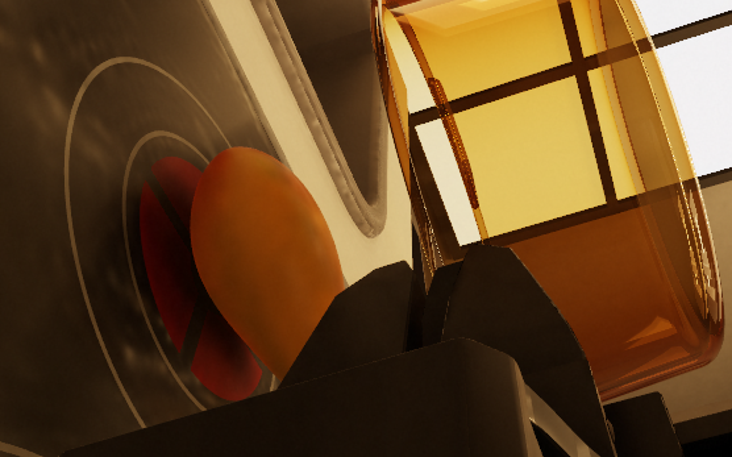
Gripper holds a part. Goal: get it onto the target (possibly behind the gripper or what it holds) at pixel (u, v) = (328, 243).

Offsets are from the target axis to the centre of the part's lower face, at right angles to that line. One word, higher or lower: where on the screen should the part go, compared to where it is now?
higher
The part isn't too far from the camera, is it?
No, it isn't.
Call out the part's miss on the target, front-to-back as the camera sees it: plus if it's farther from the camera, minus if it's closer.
-1.6 mm
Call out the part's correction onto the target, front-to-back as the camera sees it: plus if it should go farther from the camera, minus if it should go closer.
+1.6 mm
